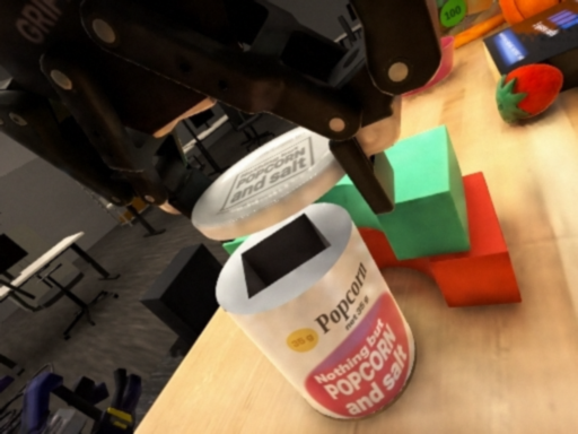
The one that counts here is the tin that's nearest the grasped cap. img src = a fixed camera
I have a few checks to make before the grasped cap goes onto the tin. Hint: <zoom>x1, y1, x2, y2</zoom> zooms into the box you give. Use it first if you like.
<zoom>170, 30, 520, 380</zoom>
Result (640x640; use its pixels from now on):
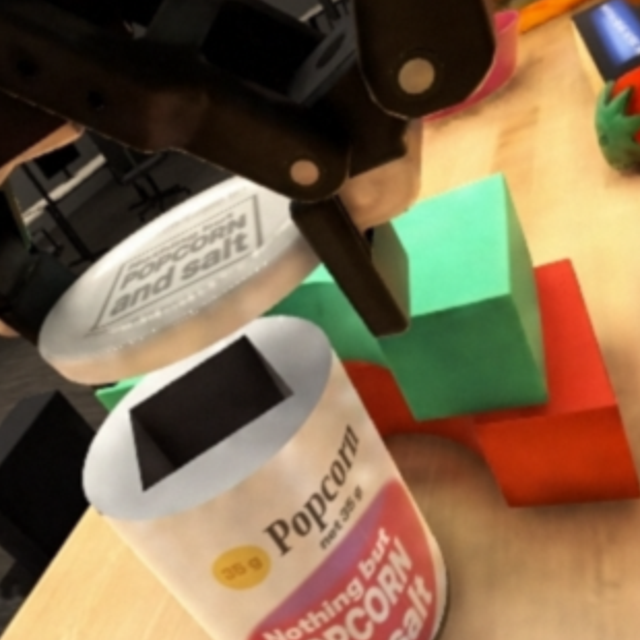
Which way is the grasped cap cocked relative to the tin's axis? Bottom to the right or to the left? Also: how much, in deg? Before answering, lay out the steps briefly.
Bottom at [196, 271]
10 mm back along its center line: [174, 236]
If it were straight, that would be at [174, 236]
The difference has a component of 0.6 px to the right
At about 4.36 px/mm, that's 0.6 / 4.36 = 0.1 mm
Its top leans asin(0.1 / 10) = 1° that way, so its bottom points to the left
Answer: Left, 1 degree
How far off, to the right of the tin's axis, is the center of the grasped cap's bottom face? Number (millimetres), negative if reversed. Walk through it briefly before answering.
Bottom at [196, 271], tin at [200, 402]
Gap along the axis ≈ 31.0 mm
Pushed straight on, it lands at [257, 369]
Its miss has a component of 66.5 px to the right
Scale that way ≈ 3.82 px/mm
Offset = 66.5 / 3.82 = 17.4 mm
Answer: 17.4
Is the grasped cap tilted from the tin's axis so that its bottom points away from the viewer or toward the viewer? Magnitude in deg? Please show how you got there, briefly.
Bottom at [196, 271]
10 mm back along its center line: [174, 236]
If it were straight, that would be at [174, 236]
The difference has a component of 0.3 px toward the viewer
At about 1.05 px/mm, that's 0.3 / 1.05 = 0.3 mm
Its top leans asin(0.3 / 10) = 2° that way, so its bottom points away from the viewer
Answer: Away, 2 degrees
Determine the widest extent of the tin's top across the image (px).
289 px
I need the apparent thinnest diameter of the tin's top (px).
144 px
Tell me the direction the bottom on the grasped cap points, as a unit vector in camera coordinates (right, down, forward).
[0.48, 0.76, 0.44]
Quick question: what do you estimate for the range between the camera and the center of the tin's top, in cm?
14.6 cm
